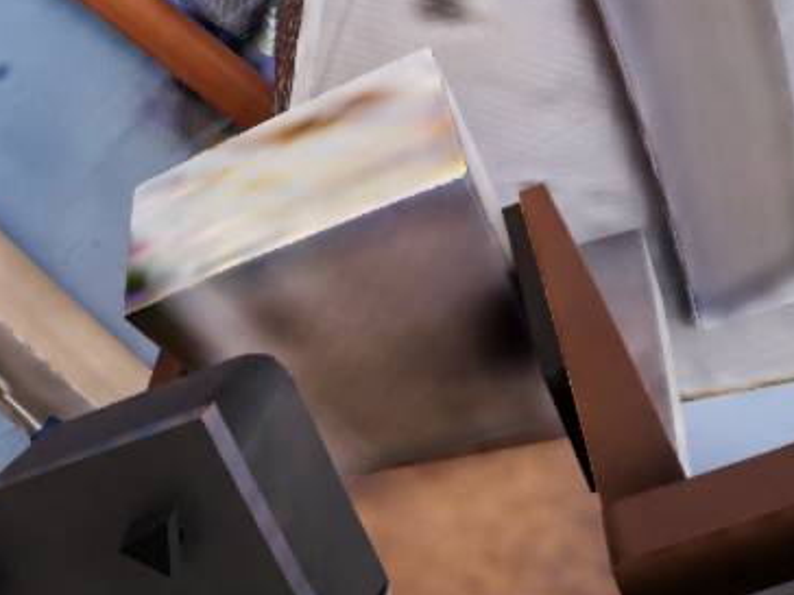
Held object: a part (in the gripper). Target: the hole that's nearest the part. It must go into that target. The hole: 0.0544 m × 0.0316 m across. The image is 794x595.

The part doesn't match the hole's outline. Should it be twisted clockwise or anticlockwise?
clockwise

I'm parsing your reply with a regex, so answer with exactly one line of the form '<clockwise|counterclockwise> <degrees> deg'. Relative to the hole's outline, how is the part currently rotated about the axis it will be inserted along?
counterclockwise 9 deg

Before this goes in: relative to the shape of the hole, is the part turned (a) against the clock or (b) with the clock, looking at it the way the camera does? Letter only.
a

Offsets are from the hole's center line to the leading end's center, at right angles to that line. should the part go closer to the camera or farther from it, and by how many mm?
farther from the camera, 1.7 mm

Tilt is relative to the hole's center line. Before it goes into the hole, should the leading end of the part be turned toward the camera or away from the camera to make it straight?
toward

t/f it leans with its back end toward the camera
true

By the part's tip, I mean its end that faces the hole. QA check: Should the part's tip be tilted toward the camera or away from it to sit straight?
The tip should be tilted 18° toward the camera.

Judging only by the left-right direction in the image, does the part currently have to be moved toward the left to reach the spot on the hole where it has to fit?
No

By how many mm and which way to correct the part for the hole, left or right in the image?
2.7 mm right
